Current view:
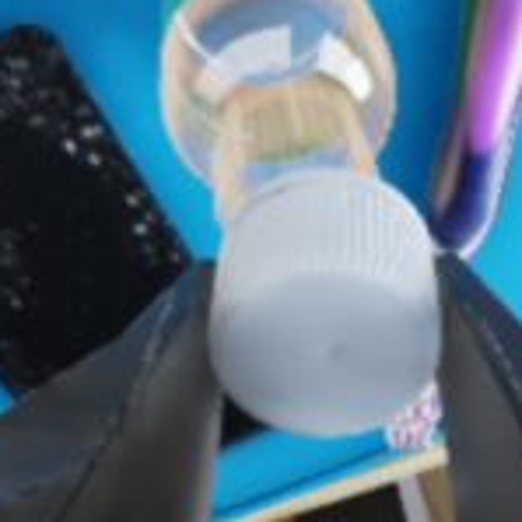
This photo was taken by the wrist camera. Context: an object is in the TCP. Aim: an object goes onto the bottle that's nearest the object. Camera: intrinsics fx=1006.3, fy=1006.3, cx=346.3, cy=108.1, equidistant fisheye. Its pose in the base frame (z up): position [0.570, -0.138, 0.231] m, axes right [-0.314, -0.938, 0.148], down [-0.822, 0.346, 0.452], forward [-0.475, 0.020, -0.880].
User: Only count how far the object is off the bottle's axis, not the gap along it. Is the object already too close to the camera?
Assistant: No
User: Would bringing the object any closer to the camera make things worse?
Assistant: No
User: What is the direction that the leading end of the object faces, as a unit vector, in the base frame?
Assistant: [-0.07, -0.13, -0.99]
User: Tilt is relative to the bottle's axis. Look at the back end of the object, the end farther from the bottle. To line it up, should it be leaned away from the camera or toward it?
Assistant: Away
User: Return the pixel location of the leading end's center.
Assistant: x=325, y=258
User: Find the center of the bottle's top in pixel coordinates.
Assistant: x=302, y=212
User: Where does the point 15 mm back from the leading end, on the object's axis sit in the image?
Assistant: x=324, y=319
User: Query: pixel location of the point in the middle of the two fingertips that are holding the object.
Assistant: x=324, y=247
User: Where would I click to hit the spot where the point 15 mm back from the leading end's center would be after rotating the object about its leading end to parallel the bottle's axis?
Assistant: x=339, y=321
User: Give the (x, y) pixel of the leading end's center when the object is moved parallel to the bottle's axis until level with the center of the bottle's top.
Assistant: x=321, y=238
